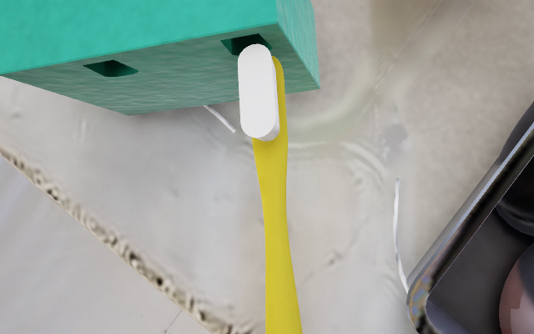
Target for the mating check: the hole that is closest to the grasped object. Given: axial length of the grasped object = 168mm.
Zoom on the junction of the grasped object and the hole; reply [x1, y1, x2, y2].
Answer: [130, 0, 370, 240]
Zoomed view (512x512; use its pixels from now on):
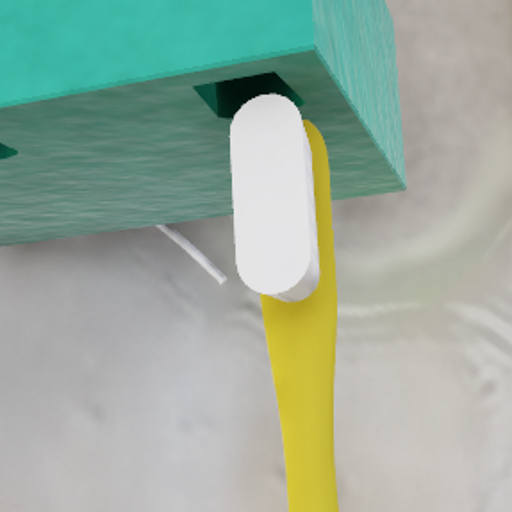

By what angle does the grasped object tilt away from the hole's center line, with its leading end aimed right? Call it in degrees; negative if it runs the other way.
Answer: 0

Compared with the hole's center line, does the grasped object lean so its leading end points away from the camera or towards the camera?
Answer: Away

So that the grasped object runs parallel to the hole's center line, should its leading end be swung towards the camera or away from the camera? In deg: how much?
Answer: 7° towards

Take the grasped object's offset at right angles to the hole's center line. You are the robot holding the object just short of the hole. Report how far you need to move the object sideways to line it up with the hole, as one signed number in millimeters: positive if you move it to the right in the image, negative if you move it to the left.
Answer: -3.9 mm

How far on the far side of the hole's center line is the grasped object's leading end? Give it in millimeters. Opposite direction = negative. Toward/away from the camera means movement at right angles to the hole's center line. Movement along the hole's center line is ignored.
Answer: -1.6
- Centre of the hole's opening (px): (250, 98)
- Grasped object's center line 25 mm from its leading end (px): (287, 270)
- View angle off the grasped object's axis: 63°
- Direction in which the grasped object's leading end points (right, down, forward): [-0.06, -0.98, 0.21]
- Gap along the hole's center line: 2.8 mm
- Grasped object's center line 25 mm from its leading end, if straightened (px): (288, 275)
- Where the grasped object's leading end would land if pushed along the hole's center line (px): (276, 92)
